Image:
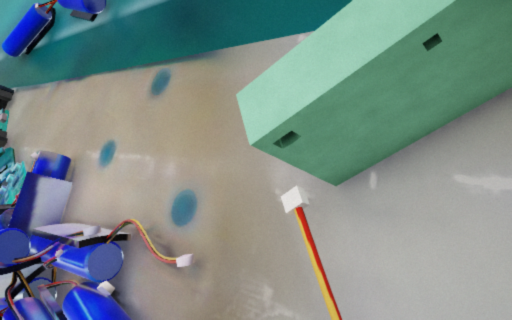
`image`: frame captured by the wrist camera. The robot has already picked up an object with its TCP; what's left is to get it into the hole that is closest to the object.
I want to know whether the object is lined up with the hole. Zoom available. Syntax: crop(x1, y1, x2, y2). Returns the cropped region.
crop(170, 70, 420, 320)
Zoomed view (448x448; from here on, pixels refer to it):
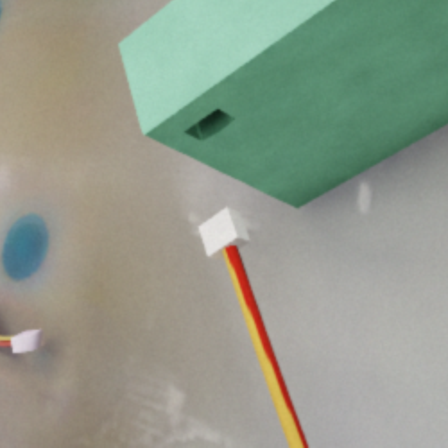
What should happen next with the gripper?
Tilt the object's tail end 7° to the far side, pivoting on its leading end. Turn it 3° clockwise, as seen from its tail end. Move the object 2.8 mm right and 6.4 mm to the near side. Then guide it straight in.
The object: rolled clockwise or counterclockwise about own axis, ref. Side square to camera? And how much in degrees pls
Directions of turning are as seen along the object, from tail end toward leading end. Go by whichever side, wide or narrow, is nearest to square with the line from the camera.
33° counterclockwise
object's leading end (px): [220, 219]
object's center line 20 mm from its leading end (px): [255, 347]
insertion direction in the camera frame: [-0.22, -0.82, 0.53]
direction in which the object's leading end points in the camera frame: [-0.17, -0.76, 0.63]
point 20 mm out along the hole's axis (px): [251, 247]
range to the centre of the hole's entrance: 10.3 cm
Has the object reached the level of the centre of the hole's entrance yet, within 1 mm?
no
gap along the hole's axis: 11.7 mm
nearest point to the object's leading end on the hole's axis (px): [233, 193]
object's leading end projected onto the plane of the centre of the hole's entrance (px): [199, 153]
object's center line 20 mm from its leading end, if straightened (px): [262, 352]
